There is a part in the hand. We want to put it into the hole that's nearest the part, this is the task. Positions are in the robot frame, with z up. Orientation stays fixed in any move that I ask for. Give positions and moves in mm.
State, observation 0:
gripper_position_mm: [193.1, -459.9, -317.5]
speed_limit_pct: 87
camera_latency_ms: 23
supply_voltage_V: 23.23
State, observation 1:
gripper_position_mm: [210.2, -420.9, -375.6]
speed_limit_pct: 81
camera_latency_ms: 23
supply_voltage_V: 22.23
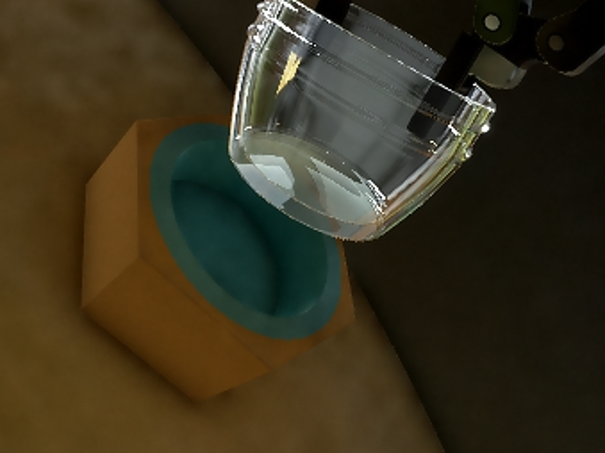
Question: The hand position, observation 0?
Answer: [193.1, -459.9, -317.5]
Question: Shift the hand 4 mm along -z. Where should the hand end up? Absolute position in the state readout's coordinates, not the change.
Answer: [210.2, -420.9, -379.6]
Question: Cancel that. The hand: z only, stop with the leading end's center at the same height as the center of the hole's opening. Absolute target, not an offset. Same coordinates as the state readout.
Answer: [210.2, -420.9, -404.9]
